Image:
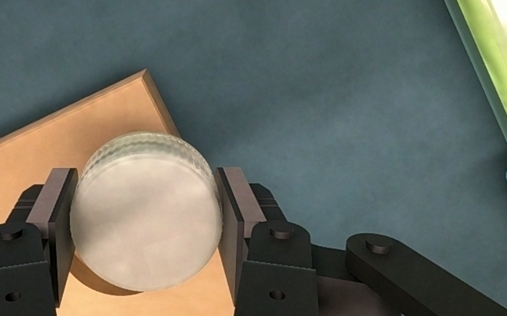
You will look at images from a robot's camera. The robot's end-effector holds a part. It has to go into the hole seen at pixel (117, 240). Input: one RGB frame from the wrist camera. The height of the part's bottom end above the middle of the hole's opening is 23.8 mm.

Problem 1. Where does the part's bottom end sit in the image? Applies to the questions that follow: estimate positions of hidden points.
(147, 197)

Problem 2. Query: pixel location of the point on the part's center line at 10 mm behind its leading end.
(146, 211)

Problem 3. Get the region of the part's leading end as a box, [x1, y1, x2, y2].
[77, 130, 216, 260]

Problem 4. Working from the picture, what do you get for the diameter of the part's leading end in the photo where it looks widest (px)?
139

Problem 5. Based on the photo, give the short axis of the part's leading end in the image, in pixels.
129

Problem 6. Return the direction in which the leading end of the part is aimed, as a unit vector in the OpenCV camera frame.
[0.00, -0.23, 0.97]

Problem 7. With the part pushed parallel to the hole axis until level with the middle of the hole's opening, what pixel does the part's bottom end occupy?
(153, 169)

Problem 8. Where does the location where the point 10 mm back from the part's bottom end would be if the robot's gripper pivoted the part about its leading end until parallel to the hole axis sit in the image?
(143, 211)

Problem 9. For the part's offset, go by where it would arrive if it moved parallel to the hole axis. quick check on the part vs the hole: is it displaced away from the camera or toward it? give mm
toward the camera, 30 mm

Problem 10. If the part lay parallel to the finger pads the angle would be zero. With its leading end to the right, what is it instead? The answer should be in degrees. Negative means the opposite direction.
1

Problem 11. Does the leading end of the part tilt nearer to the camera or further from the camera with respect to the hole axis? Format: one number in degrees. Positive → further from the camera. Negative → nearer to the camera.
1
